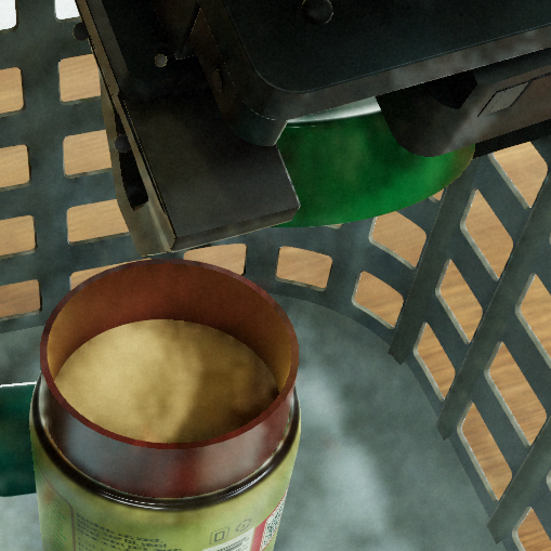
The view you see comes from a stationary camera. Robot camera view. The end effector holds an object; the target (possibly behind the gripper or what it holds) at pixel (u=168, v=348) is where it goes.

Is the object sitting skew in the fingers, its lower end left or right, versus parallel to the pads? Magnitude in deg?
0°
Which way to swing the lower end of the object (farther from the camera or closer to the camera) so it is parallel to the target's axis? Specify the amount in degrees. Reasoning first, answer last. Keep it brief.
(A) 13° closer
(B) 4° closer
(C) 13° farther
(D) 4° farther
Lower end at [303, 148]
10 mm back along its center line: [304, 101]
If it were straight, that would be at [310, 107]
The difference has a component of 6.8 px farther from the camera
At about 3.13 px/mm, that's 6.8 / 3.13 = 2.2 mm
Its back end leans asin(2.2 / 10) = 13° that way, so its lower end points closer to the camera
Answer: C
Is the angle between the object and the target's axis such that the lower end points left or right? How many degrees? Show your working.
Lower end at [303, 148]
10 mm back along its center line: [304, 101]
If it were straight, that would be at [310, 107]
The difference has a component of 6.8 px left
At about 5.12 px/mm, that's 6.8 / 5.12 = 1.3 mm
Its back end leans asin(1.3 / 10) = 7° that way, so its lower end points right
Answer: 7° right
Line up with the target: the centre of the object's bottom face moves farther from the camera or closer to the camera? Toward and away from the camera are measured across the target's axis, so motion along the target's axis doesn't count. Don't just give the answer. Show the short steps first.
Lower end at [303, 148], target at [168, 348]
Gap along the axis ≈ 43.3 mm
Pushed straight on, it lands at [278, 301]
Its miss has a component of 56.7 px farther from the camera
Scale that way ≈ 3.14 px/mm
Offset = 56.7 / 3.14 = 18.1 mm
Answer: Closer
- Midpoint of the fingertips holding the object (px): [283, 180]
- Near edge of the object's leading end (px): [295, 228]
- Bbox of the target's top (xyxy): [39, 258, 299, 448]
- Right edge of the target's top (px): [300, 360]
